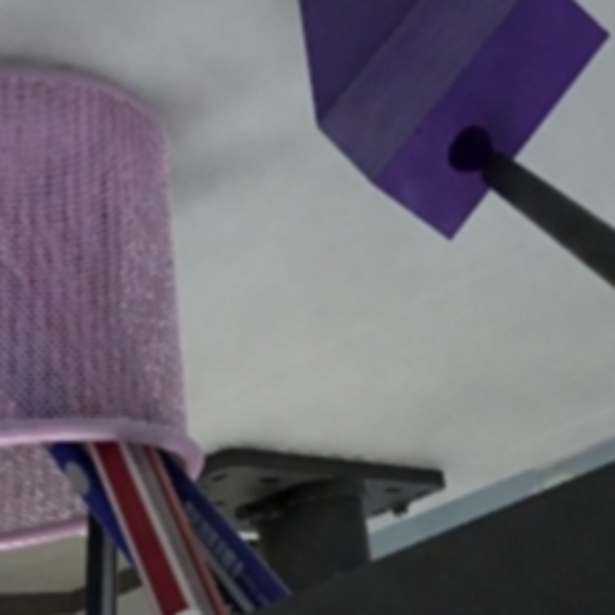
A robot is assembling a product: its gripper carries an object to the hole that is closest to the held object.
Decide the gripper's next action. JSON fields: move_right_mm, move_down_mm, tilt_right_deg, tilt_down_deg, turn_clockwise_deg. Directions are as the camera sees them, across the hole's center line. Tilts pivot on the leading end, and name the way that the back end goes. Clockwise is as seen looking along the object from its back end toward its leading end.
{"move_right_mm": -3.5, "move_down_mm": -3.3, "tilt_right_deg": 6, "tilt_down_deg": 6, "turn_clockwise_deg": 0}
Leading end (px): (497, 170)
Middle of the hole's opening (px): (471, 150)
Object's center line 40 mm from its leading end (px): (574, 227)
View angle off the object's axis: 23 degrees
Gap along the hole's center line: 4.9 mm
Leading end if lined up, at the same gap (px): (481, 157)
